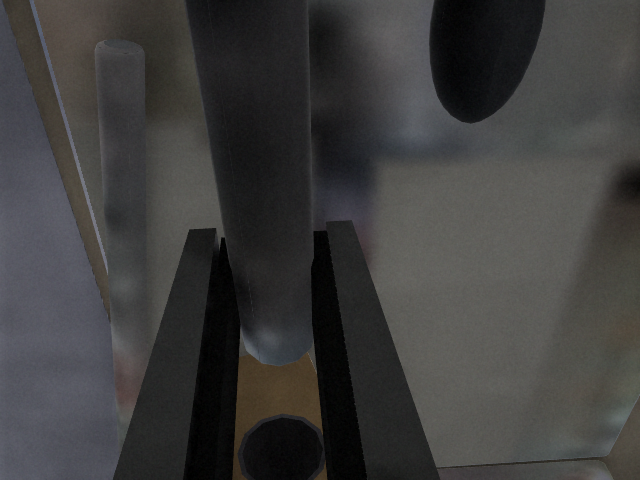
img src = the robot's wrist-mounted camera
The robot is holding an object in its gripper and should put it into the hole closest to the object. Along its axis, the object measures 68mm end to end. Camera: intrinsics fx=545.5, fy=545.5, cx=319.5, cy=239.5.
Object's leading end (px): [279, 339]
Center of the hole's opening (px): [282, 451]
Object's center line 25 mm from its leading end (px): [268, 225]
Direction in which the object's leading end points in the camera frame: [0.01, 0.73, 0.68]
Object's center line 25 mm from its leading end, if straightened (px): [269, 210]
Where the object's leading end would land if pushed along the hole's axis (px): [288, 461]

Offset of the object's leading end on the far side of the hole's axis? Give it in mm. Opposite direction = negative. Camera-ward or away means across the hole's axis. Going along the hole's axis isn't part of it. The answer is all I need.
-2.5

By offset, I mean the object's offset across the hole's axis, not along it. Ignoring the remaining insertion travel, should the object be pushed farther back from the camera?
Yes.

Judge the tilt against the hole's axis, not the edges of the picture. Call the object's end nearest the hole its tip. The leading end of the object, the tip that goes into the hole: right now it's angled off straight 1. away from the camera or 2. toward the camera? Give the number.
1

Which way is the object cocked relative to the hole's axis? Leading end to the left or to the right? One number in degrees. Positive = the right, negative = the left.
1

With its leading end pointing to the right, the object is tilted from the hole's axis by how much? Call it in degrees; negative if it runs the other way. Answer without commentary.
1
